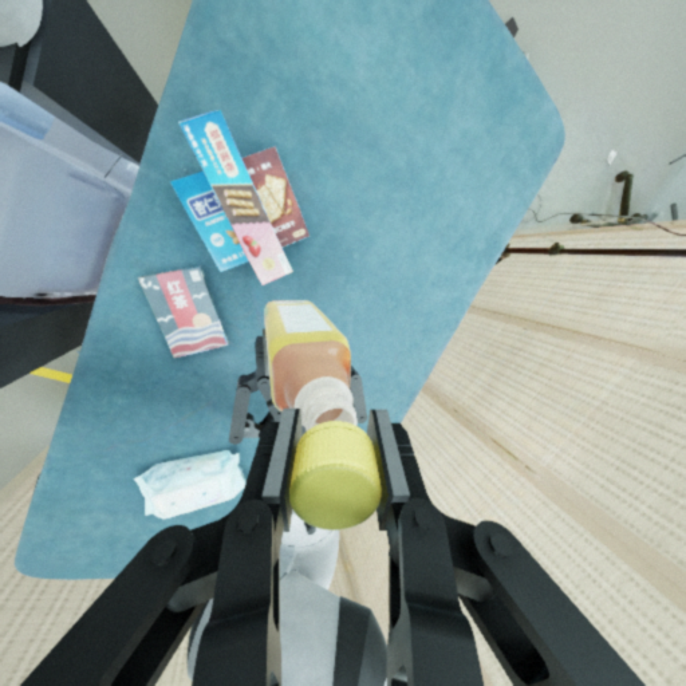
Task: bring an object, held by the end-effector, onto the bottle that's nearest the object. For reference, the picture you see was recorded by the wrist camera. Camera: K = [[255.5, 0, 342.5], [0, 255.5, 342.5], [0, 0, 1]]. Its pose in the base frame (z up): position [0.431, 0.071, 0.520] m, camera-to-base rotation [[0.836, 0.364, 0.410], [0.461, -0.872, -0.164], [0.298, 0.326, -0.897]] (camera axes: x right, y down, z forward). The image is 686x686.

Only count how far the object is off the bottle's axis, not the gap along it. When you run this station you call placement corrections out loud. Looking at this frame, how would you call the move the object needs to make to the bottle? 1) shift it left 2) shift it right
2
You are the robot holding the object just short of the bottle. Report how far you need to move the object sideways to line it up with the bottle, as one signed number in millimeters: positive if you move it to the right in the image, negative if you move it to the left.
+3.6 mm
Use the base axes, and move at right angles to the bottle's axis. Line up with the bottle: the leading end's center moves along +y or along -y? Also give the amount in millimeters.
-y, 3.1 mm
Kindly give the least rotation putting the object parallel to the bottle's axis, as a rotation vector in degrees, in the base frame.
[-7, 13, 0]
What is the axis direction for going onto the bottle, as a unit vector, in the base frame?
[0.00, 0.00, -1.00]
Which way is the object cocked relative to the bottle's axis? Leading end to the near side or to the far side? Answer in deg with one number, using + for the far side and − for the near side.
5
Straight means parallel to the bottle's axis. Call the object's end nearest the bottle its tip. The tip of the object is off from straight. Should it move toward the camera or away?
toward
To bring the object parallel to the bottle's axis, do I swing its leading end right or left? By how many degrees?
left, 14°
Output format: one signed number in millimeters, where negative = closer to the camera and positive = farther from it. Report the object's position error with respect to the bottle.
-8.1
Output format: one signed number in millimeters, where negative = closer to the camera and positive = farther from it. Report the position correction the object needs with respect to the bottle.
8.1
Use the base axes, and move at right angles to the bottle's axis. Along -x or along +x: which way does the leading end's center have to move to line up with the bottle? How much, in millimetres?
+x, 8.4 mm
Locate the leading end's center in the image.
(334, 452)
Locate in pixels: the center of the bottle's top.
(333, 427)
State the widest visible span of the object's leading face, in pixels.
77 px
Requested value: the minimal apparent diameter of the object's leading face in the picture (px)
61 px
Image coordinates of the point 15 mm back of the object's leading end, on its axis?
(335, 483)
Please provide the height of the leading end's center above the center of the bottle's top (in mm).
23.3 mm
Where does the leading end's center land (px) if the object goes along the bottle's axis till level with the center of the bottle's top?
(322, 418)
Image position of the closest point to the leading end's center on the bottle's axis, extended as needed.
(348, 461)
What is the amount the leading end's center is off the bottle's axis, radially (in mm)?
8.9 mm
